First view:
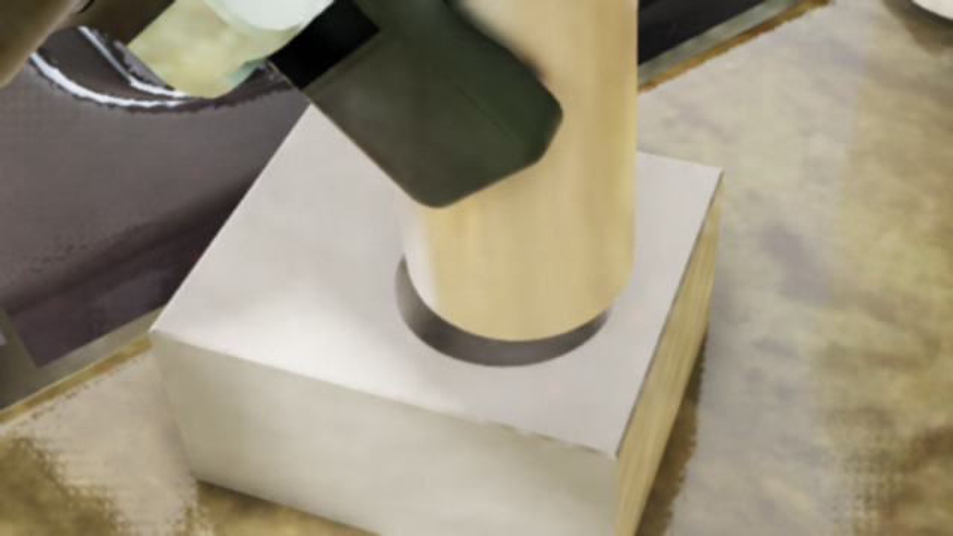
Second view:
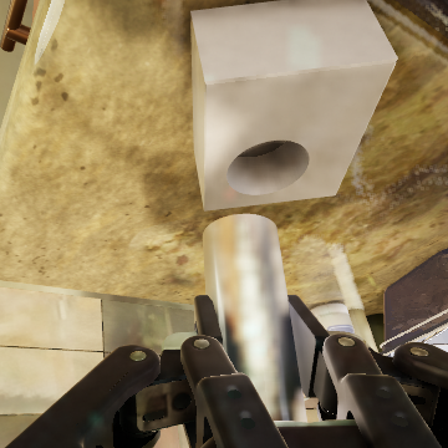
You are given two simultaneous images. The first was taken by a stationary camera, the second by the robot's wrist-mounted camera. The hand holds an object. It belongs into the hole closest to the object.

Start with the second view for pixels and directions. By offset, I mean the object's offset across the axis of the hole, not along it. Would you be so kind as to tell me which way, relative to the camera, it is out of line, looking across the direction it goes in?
Away from the camera

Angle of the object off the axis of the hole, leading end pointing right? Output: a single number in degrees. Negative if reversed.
5

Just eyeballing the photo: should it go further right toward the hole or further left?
It should go further right.

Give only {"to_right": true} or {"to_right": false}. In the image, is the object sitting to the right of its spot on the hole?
{"to_right": false}
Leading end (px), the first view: [520, 251]
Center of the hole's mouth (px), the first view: [505, 281]
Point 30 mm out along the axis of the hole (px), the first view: [499, 137]
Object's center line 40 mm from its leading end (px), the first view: [505, 28]
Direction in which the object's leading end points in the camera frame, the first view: [0.07, 0.63, 0.77]
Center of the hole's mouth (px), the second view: [267, 169]
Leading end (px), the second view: [239, 233]
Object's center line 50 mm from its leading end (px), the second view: [251, 350]
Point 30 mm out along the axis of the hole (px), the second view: [283, 228]
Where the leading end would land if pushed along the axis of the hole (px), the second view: [229, 186]
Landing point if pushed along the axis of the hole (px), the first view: [524, 367]

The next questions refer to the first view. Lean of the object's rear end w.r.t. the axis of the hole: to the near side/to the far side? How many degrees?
Near side, 5°
